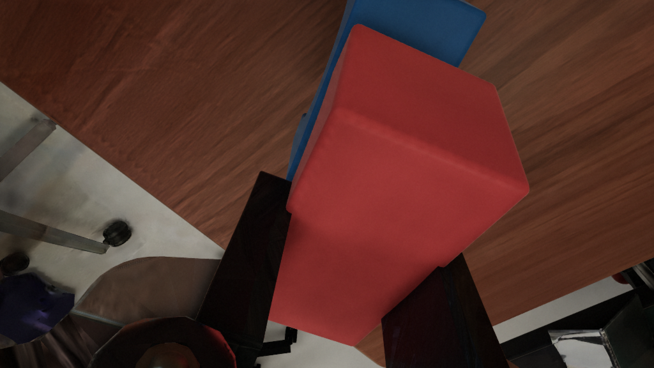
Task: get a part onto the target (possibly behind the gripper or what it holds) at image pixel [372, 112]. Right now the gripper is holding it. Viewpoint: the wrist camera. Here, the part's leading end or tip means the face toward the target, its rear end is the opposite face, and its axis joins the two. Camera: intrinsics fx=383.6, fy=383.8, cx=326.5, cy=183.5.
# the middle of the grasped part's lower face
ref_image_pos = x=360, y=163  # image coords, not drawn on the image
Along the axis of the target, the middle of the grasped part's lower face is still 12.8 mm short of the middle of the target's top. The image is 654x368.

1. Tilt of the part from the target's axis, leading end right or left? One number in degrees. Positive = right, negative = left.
9
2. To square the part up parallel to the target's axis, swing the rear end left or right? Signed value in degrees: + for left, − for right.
-9
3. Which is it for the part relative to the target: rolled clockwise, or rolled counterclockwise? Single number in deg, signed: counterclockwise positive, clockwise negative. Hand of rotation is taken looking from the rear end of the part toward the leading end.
-1
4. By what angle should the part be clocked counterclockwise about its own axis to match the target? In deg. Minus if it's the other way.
1
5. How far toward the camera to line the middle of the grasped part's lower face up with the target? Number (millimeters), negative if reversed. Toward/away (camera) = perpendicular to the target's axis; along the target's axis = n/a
6.7
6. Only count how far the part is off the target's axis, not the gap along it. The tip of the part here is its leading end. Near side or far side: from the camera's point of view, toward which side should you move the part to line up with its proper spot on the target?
Near side
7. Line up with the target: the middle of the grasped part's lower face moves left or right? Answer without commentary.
Right
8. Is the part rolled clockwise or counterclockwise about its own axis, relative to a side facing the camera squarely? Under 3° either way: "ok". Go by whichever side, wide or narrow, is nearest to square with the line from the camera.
Clockwise
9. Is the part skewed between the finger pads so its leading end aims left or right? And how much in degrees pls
0°
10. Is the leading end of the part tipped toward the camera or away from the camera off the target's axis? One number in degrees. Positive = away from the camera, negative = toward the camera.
-8
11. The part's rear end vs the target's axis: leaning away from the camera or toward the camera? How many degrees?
8° away
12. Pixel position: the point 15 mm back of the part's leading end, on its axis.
x=354, y=210
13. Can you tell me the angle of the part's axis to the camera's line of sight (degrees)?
40
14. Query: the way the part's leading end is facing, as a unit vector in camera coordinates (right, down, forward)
[0.14, -0.68, 0.72]
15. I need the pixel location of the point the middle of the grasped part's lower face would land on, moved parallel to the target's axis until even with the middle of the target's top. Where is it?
x=357, y=138
